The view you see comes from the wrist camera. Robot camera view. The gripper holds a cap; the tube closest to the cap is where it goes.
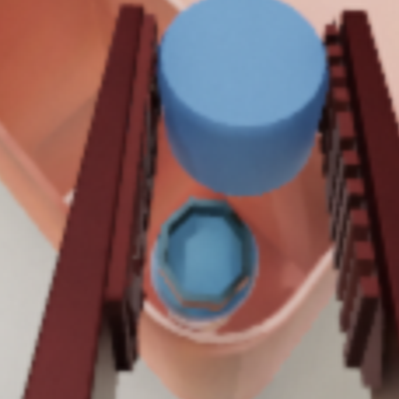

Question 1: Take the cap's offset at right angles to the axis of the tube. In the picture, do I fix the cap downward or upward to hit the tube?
Fix it downward in the picture.
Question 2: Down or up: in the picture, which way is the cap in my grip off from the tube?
up
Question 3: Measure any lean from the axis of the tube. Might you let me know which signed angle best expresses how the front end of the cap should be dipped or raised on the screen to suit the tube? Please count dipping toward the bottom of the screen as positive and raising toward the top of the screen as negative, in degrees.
-12.3°
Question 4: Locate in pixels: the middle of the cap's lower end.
[239, 129]
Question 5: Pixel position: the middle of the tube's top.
[205, 248]
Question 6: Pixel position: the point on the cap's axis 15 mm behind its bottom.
[241, 76]
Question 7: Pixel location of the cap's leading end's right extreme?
[312, 128]
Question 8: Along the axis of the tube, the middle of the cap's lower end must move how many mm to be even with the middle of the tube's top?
Hard to tell when looking along the axis: roughly 32 to 50 mm. A side view would settle it.
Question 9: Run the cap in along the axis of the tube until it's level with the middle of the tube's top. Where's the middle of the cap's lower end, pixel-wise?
[230, 205]
